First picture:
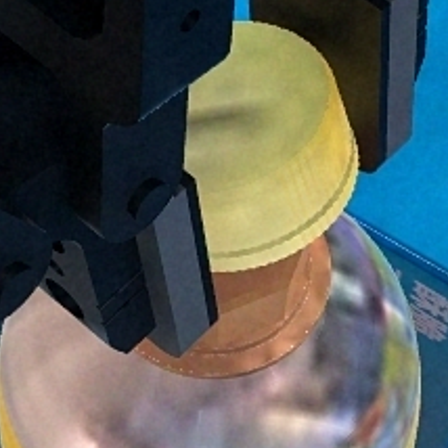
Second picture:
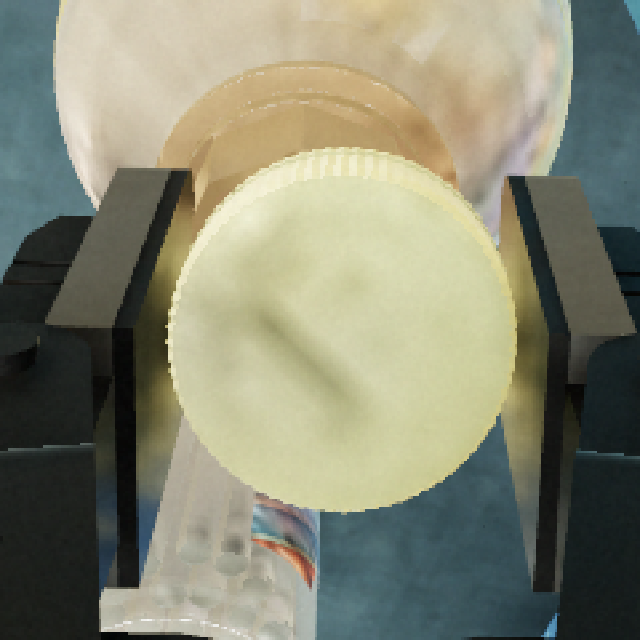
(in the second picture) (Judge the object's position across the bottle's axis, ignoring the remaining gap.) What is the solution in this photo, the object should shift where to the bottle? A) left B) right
A

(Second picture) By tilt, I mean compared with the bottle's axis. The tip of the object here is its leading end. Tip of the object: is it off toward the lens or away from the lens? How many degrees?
Away from the lens, 20°
